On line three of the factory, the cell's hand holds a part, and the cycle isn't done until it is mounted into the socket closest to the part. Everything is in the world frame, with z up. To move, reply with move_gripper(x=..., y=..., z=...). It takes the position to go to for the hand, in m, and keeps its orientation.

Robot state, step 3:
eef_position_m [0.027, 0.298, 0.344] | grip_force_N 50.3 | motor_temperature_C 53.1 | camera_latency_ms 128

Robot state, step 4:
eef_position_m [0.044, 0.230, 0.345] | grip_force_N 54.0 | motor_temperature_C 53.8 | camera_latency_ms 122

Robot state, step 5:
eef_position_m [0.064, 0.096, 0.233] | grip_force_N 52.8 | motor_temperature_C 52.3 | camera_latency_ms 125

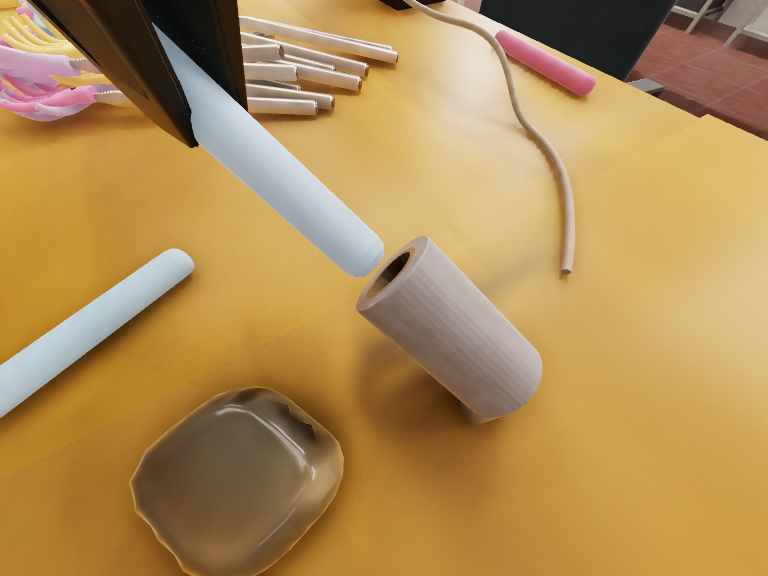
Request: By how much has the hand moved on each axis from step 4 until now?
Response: [0.020, -0.134, -0.112]

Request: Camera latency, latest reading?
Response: 125 ms
